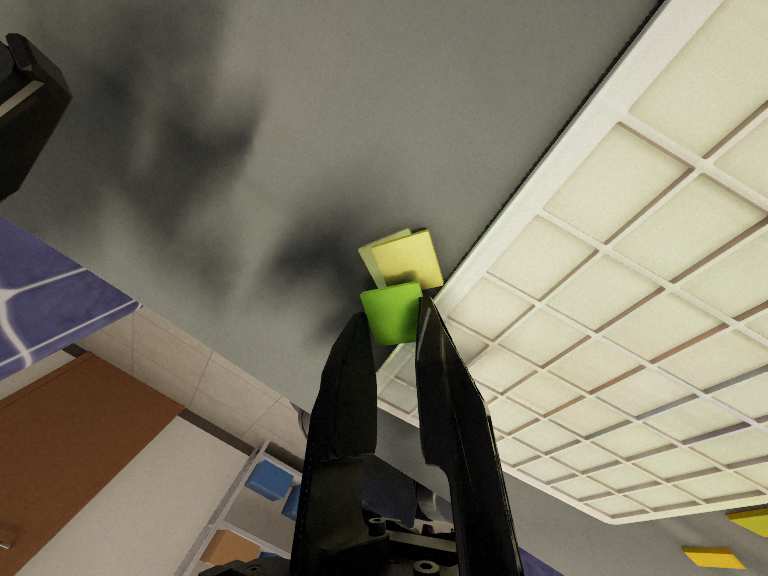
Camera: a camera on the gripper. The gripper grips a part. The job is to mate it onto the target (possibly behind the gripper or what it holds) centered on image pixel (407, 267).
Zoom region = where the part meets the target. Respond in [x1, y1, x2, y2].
[280, 170, 490, 380]
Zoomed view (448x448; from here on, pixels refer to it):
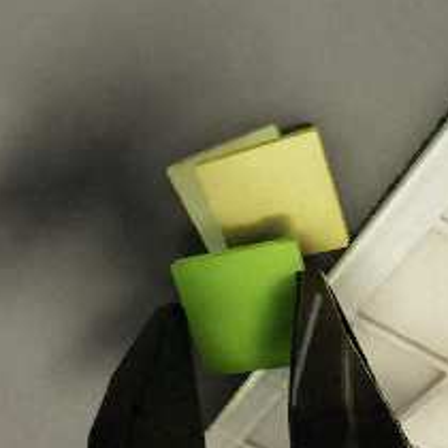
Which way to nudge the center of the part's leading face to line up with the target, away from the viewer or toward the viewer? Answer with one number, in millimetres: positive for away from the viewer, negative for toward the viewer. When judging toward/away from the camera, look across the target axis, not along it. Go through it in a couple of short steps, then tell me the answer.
Leading end at (250, 307), target at (271, 207)
Gap along the axis ≈ 13.1 mm
Pushed straight on, it lands at (260, 273)
Its miss has a component of 66.9 px away from the viewer
Scale that way ≈ 3.85 px/mm
Offset = 66.9 / 3.85 = 17.4 mm
=> -17.4
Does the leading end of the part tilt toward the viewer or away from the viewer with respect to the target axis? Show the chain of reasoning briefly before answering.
If it were straight, the part would be seen about 39° from end-on
It's seen about 28° from end-on
Its back end leans 39 - 28 = 11° toward the viewer, so its leading end points away from the viewer
=> Away
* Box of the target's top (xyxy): [192, 129, 350, 270]
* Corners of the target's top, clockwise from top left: (192, 166), (316, 129), (350, 247), (235, 270)
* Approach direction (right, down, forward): [0.23, -0.50, 0.83]
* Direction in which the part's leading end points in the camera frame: [0.27, -0.31, 0.91]
